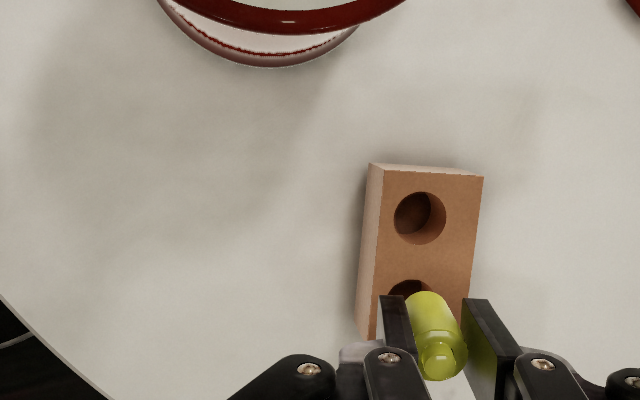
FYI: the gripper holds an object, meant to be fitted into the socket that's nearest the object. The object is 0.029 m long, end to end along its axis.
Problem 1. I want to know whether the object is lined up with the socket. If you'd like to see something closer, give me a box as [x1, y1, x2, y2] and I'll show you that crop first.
[320, 190, 530, 400]
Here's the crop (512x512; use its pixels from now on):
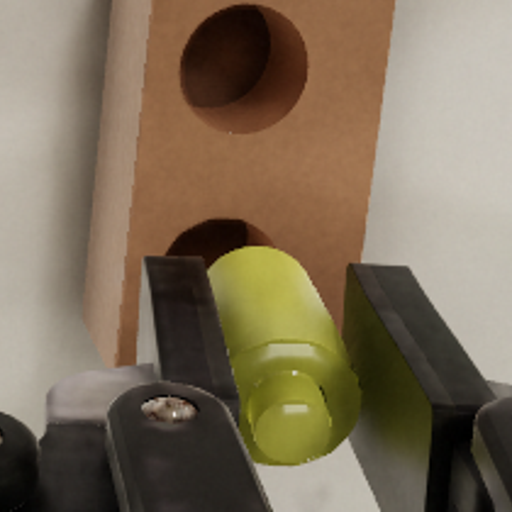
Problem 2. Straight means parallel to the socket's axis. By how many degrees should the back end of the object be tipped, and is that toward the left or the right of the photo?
10°, toward the right.
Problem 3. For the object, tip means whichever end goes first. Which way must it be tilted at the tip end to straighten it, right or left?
left
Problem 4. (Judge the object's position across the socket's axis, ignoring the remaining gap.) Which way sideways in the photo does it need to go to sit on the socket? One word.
right
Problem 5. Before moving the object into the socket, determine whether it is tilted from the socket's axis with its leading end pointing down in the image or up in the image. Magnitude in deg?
10 degrees up
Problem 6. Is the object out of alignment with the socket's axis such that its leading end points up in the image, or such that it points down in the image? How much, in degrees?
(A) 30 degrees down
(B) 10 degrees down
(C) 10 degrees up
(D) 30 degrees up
C
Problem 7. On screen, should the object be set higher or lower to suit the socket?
lower
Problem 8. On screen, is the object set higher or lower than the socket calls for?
higher
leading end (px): x=254, y=295
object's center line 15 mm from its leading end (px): x=272, y=360
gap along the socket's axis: 21.9 mm
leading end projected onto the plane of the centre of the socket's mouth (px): x=207, y=240
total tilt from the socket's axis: 14 degrees
